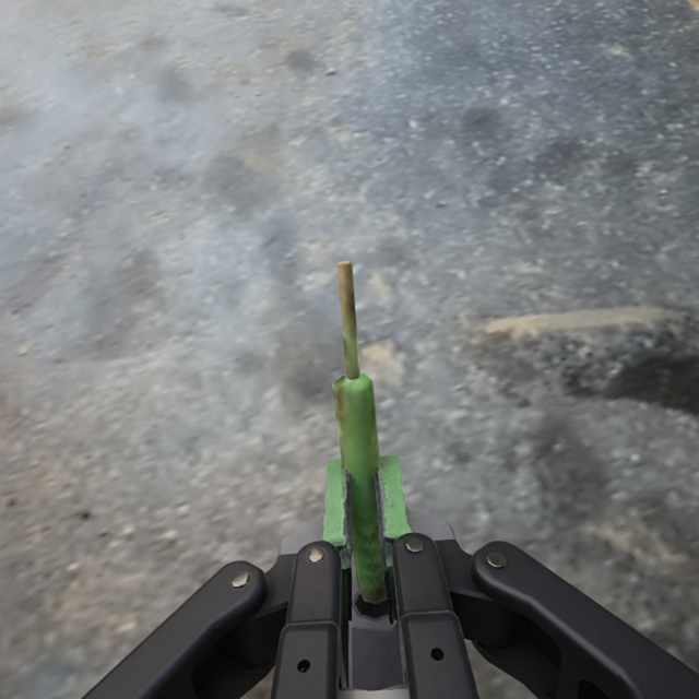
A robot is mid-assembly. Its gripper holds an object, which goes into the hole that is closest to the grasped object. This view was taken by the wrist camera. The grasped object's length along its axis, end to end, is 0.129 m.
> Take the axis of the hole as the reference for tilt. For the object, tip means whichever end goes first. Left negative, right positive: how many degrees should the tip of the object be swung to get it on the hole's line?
-4°

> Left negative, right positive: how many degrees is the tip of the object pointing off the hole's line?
4°

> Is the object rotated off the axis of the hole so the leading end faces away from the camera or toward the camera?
away

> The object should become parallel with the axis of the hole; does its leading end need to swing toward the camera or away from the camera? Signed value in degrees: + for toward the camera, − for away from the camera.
+13

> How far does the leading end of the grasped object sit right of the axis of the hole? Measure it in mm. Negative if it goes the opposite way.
0

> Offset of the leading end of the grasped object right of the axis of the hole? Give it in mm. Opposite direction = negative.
0

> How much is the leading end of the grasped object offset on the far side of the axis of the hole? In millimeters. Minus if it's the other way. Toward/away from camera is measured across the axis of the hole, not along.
+3

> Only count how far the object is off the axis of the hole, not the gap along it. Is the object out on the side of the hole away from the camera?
Yes
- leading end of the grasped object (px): (375, 591)
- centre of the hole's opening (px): (374, 603)
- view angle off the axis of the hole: 51 degrees
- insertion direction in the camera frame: [0.01, 0.99, 0.16]
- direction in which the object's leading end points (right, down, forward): [0.10, 0.93, 0.36]
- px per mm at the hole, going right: 2.6
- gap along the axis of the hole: 2 mm
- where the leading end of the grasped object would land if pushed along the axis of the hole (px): (375, 597)
